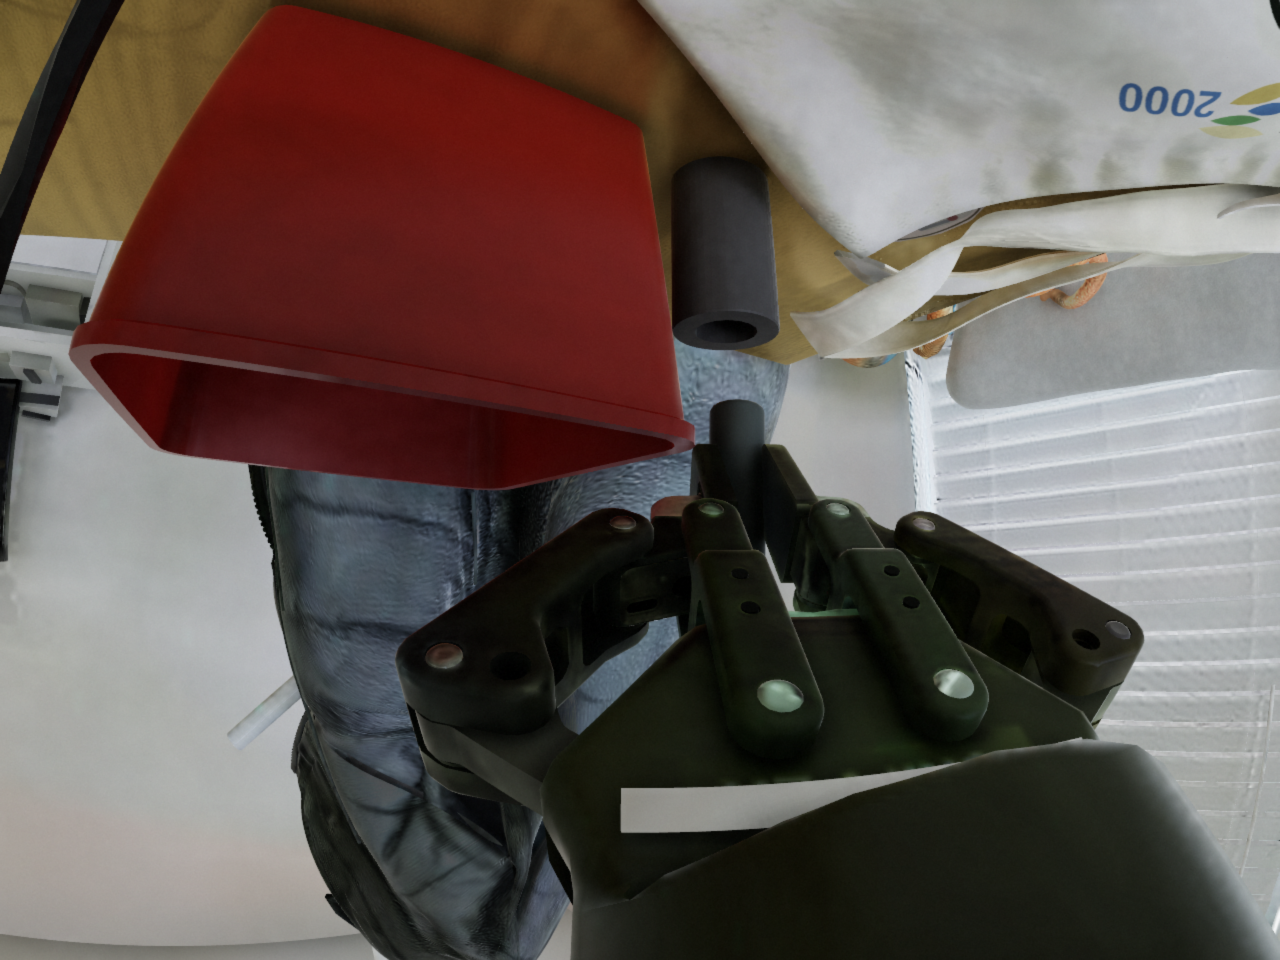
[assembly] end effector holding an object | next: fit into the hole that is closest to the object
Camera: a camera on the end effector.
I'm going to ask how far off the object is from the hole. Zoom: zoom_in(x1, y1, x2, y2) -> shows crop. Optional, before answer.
zoom_in(600, 270, 860, 530)
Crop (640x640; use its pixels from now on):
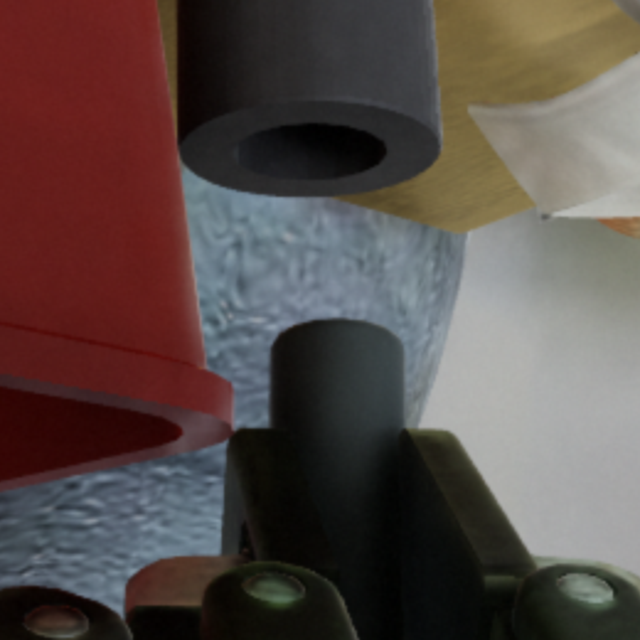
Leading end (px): (337, 337)
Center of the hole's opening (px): (310, 153)
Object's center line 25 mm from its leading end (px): (337, 545)
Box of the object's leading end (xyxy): [270, 312, 404, 361]
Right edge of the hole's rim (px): (387, 151)
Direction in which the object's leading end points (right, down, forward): [0.04, -0.97, 0.24]
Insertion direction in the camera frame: [0.01, -0.99, 0.14]
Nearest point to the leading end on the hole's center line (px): (315, 338)
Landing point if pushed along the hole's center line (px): (331, 152)
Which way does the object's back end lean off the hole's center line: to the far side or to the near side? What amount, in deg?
Near side, 6°
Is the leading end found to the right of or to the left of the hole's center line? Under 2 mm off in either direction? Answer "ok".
Right
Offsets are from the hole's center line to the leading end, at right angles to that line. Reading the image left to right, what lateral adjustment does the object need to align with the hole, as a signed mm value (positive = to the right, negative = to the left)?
-2.6 mm
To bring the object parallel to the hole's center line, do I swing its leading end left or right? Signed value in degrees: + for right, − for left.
-1
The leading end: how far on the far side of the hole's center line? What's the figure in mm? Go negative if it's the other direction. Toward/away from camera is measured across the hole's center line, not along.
0.0
